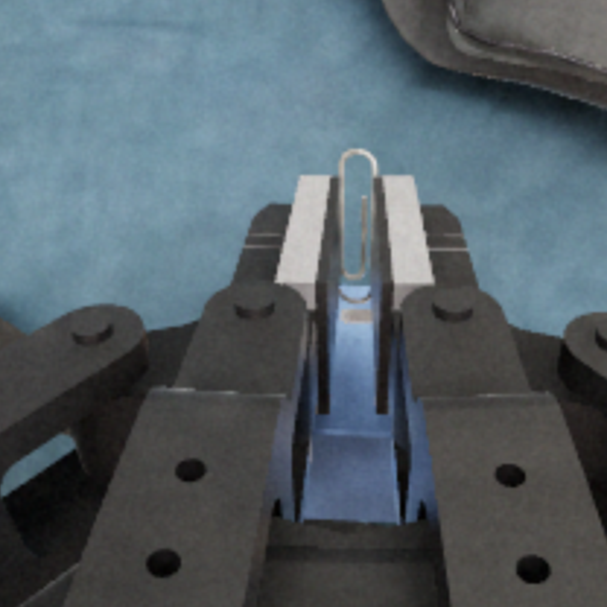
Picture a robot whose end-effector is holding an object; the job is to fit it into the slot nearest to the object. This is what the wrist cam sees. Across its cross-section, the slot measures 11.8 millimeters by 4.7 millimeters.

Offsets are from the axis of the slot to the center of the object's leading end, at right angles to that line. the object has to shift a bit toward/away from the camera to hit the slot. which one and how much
away, 11.9 mm
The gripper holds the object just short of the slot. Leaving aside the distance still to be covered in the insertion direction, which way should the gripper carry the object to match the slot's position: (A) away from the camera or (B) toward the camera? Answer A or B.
A
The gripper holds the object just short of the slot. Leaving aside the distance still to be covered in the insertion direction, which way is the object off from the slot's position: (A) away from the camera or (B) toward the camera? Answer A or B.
B
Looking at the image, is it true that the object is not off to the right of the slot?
Yes
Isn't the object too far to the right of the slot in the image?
No
